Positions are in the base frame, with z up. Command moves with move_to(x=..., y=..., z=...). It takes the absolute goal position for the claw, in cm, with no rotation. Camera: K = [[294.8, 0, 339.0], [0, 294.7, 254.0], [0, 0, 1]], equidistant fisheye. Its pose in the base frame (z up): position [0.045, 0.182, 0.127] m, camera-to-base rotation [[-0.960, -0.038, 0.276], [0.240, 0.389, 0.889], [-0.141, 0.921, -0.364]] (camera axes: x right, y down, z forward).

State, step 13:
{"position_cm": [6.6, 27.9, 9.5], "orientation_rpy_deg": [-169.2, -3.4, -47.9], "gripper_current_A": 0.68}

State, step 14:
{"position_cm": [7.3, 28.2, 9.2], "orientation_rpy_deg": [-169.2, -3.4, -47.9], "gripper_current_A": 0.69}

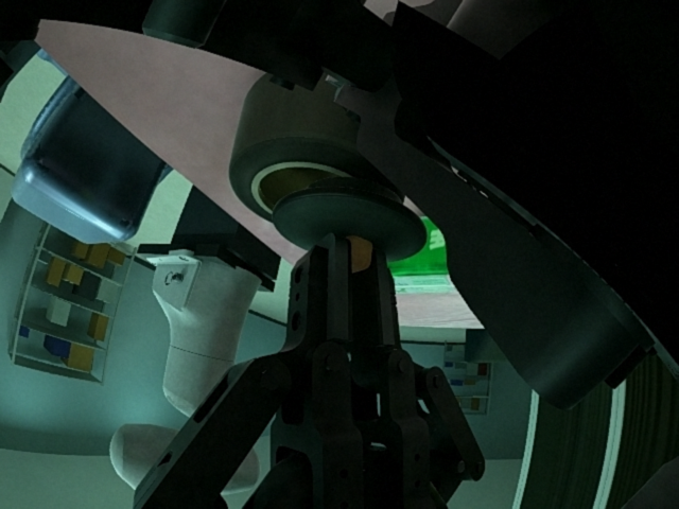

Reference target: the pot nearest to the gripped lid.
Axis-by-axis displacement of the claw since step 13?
[0.7, 0.3, -0.3]
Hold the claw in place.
move_to(x=7.3, y=28.2, z=9.2)
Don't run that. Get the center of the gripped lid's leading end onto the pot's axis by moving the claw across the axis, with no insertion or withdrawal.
move_to(x=9.6, y=29.4, z=9.2)
